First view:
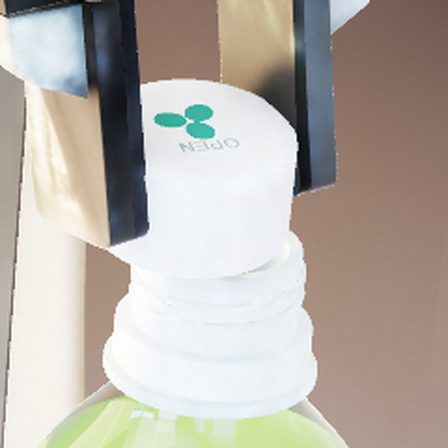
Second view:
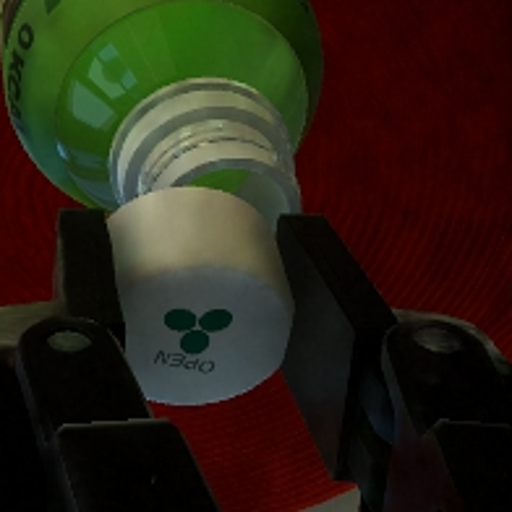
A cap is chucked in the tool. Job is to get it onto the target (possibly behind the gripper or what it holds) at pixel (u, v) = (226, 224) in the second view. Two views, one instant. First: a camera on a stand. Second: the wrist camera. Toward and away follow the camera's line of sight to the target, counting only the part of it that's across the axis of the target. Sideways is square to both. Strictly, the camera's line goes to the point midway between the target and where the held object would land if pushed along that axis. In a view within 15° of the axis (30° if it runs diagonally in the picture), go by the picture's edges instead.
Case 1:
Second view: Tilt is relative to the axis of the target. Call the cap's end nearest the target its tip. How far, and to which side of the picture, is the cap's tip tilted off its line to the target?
6° to the right
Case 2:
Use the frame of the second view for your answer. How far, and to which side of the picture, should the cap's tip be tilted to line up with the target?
6° to the left
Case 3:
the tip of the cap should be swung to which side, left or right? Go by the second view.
left
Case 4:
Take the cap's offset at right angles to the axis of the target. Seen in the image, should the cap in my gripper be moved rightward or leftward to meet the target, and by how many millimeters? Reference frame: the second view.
Rightward, 8.7 mm
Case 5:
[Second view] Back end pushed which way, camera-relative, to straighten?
Toward the camera.
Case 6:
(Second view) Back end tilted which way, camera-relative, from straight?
Away from the camera.
